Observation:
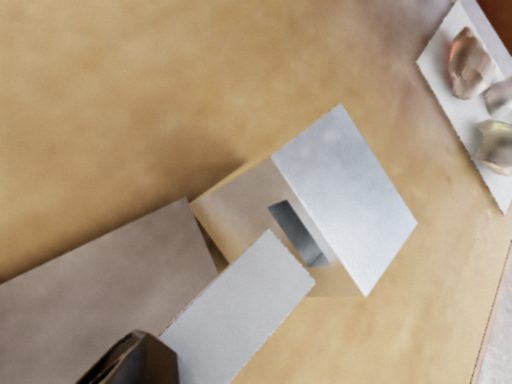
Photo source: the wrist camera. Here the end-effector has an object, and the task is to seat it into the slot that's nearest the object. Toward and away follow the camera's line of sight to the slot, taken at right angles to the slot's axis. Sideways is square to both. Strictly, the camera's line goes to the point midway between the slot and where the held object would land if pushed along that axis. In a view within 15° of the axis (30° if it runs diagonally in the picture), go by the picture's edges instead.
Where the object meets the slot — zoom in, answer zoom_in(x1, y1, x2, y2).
zoom_in(140, 110, 410, 380)
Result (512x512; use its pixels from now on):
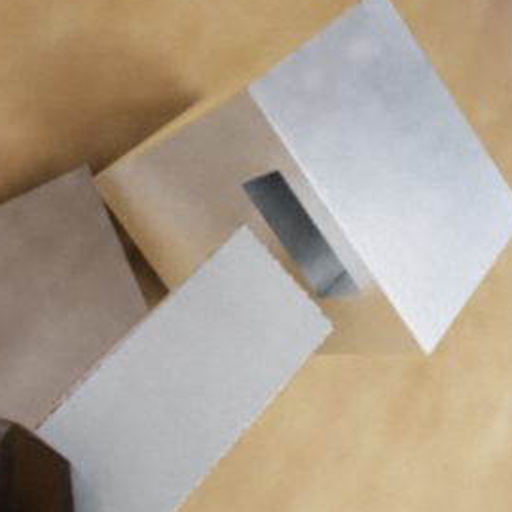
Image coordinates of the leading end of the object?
(281, 277)
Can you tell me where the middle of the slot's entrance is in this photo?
(299, 237)
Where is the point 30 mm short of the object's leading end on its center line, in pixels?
(135, 428)
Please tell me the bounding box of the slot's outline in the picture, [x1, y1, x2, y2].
[240, 169, 362, 298]
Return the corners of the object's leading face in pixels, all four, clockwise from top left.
(229, 234), (244, 221), (337, 323), (316, 329)
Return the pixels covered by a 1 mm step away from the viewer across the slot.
3.8
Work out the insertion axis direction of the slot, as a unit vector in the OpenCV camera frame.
[0.64, -0.52, 0.56]
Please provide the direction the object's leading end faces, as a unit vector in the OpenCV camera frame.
[0.68, -0.59, 0.43]
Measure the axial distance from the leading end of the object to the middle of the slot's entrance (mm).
5 mm
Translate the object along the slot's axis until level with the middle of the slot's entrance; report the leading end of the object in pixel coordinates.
(299, 258)
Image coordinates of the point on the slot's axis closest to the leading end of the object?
(281, 256)
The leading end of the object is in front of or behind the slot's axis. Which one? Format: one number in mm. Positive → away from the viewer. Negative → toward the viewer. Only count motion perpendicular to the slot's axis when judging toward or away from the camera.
4
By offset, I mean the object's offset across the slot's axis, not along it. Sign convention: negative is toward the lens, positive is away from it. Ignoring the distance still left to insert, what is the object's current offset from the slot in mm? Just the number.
4
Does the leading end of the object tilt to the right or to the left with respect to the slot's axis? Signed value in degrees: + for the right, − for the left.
0
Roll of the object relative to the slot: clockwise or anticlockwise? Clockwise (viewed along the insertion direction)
Anticlockwise
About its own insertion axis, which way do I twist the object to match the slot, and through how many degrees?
Clockwise, through 13 degrees.
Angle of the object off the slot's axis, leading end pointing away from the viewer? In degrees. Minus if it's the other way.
-9
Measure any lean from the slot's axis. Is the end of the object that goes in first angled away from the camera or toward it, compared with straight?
toward
